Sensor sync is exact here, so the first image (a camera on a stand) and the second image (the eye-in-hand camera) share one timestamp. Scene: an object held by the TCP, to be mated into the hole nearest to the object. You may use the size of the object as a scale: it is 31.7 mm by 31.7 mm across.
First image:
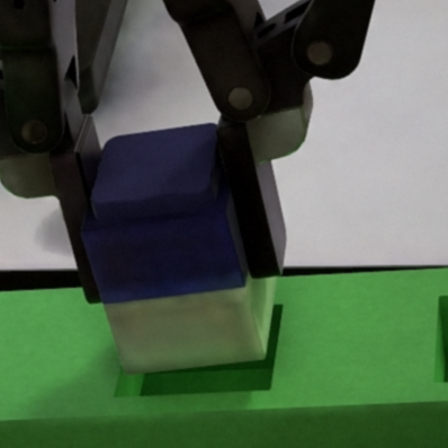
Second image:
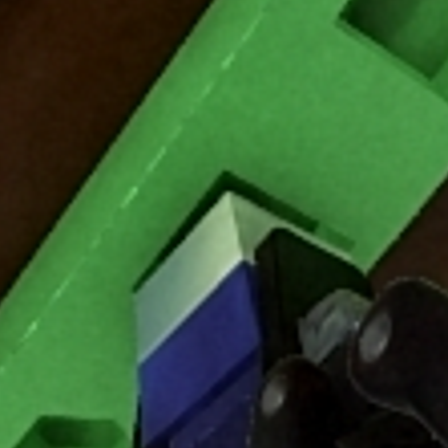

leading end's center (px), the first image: (202, 324)
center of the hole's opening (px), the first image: (200, 349)
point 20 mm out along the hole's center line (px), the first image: (188, 273)
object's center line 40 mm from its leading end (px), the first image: (160, 176)
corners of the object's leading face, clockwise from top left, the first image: (143, 289), (278, 273), (265, 360), (124, 376)
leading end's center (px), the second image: (242, 275)
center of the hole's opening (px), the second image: (243, 268)
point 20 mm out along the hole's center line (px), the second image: (257, 327)
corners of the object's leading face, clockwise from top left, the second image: (227, 189), (350, 253), (255, 347), (133, 294)
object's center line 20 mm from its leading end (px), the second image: (257, 346)
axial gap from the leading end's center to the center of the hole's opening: 5.4 mm
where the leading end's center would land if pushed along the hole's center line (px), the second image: (239, 260)
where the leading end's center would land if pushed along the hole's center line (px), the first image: (206, 344)

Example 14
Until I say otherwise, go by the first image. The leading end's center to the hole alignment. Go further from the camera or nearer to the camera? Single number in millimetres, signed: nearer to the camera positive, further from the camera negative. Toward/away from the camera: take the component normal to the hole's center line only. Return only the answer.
+1.8

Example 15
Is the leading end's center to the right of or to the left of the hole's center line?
right

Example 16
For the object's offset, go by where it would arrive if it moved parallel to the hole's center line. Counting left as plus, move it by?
1.5 mm

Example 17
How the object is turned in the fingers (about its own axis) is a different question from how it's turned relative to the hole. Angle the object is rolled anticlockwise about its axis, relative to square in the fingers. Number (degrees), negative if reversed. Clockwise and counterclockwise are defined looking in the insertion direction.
-2

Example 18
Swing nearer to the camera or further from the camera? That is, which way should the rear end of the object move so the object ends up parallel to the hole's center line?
further

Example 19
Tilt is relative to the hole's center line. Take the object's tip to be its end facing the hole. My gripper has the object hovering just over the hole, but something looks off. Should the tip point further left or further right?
Further left.
